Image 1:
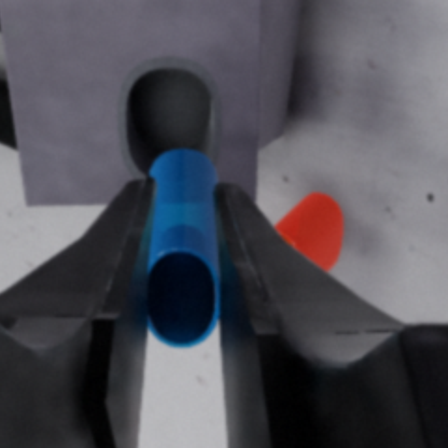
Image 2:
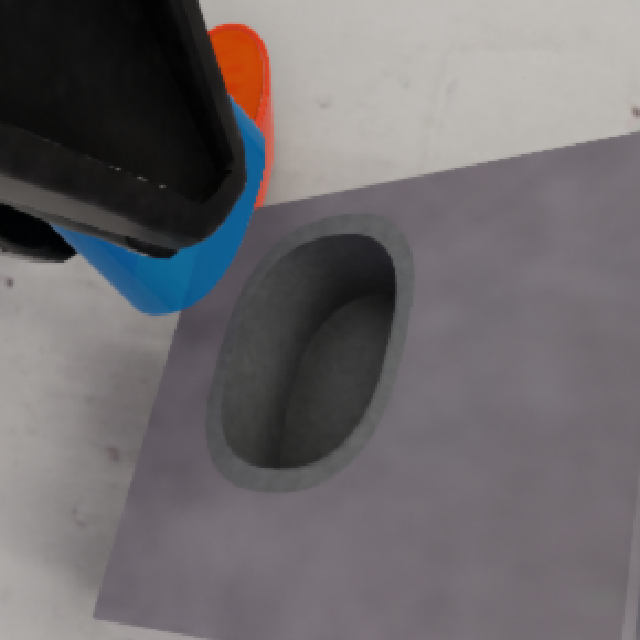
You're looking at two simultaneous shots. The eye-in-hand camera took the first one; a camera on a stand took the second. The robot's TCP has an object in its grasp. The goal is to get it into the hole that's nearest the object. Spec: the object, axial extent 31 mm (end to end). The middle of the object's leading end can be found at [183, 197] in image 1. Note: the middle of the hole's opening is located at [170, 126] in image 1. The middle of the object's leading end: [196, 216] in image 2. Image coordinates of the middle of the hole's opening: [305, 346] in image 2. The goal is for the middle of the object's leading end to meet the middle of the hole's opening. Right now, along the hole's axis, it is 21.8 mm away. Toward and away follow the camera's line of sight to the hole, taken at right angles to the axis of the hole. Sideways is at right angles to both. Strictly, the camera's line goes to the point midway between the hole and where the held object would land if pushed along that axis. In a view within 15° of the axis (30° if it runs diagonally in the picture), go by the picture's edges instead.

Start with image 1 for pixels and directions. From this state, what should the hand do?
Swing the object's rear end 2° toward the viewer, pivoting on its leading end. Move the object 3.4 mm to the left and 5.6 mm toward the viewer. Then guide it straight in.

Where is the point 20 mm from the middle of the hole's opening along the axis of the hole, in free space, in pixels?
[168, 172]

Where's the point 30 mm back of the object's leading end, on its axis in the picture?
[181, 297]

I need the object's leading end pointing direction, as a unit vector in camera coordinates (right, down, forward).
[-0.01, -0.47, 0.88]

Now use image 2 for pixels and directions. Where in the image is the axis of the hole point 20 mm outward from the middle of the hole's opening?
[215, 263]

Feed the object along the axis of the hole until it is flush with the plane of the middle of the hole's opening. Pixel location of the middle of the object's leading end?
[292, 309]

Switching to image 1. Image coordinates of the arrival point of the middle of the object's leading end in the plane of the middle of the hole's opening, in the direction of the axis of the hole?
[183, 146]

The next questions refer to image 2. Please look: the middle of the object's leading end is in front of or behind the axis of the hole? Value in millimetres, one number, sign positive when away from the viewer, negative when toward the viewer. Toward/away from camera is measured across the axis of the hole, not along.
6.2

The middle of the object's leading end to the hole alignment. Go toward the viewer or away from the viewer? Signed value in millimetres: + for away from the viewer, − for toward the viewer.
-6.2
